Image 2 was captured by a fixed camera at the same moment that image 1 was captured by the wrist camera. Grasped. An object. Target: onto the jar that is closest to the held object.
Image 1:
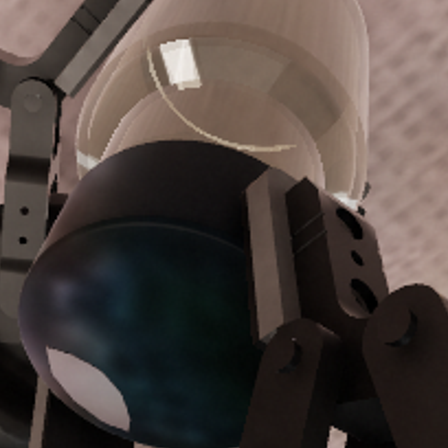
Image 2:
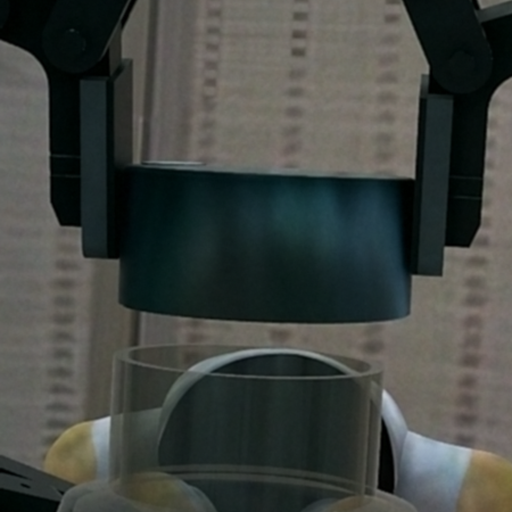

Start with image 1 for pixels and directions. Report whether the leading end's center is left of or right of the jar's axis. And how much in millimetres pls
0.5 mm right
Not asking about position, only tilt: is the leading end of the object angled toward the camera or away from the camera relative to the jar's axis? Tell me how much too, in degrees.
1° toward
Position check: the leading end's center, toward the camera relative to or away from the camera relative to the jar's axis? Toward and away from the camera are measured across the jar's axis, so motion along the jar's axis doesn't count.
Toward
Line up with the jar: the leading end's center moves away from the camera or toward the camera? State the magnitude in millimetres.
2.5 mm away
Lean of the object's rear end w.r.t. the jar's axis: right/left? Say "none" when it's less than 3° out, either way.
none
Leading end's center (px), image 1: [192, 262]
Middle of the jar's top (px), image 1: [195, 242]
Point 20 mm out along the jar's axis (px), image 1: [180, 297]
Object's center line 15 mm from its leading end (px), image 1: [179, 307]
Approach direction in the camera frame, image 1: [0.19, -0.62, 0.76]
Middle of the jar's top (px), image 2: [250, 359]
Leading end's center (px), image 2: [265, 308]
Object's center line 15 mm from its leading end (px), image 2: [268, 235]
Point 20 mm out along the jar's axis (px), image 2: [255, 262]
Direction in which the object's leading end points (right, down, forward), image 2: [-0.05, 1.00, 0.08]
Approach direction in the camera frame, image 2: [-0.06, 0.99, 0.08]
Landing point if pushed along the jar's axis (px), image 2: [262, 360]
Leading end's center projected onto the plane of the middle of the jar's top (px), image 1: [200, 235]
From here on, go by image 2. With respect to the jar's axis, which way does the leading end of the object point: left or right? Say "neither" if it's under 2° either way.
neither
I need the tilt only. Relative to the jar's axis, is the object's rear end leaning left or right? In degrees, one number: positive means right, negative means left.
-1
